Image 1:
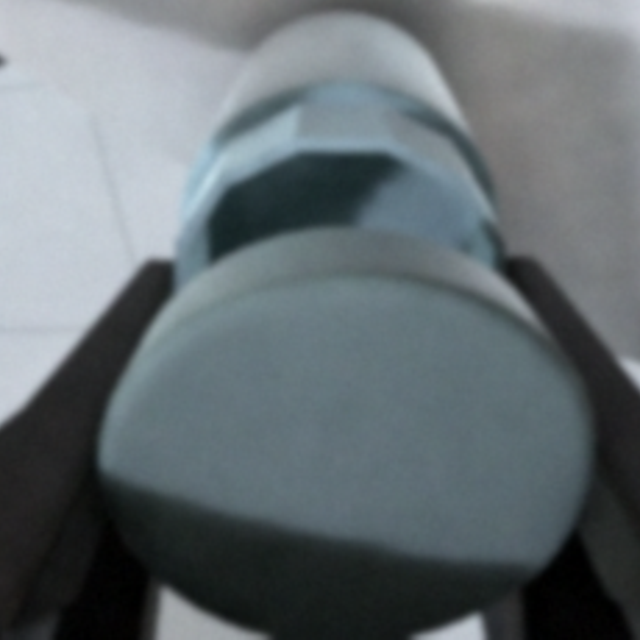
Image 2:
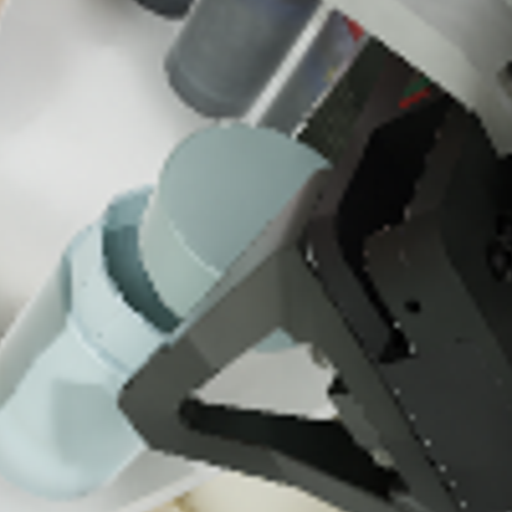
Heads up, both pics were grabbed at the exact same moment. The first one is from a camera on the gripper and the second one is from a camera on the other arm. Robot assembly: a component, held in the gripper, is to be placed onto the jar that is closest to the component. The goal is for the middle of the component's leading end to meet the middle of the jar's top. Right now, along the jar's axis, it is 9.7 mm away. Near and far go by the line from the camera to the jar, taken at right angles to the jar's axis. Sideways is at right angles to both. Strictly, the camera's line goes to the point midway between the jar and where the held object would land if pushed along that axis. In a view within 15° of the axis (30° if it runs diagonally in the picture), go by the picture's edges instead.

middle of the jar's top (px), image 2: (177, 263)
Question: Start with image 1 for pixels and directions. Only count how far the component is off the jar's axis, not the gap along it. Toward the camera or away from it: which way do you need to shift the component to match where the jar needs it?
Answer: Toward
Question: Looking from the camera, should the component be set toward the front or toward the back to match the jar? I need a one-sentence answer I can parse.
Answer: It should be set toward the front.
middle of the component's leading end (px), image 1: (344, 410)
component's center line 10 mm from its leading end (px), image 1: (348, 460)
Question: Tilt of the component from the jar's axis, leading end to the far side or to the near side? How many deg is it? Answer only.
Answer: 10 degrees to the far side
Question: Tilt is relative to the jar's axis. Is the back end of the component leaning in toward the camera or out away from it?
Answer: toward
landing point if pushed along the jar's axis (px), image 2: (218, 290)
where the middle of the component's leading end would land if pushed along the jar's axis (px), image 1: (344, 359)
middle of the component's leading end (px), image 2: (240, 263)
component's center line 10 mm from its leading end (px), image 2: (257, 227)
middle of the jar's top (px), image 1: (339, 288)
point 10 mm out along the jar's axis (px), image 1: (338, 337)
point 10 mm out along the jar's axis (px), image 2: (199, 234)
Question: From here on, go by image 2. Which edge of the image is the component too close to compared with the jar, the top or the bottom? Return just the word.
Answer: bottom
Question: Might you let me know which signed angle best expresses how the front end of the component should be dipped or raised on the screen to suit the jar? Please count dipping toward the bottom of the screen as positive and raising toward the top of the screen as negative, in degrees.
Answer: -10°
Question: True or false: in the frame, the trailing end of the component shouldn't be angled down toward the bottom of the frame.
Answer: False
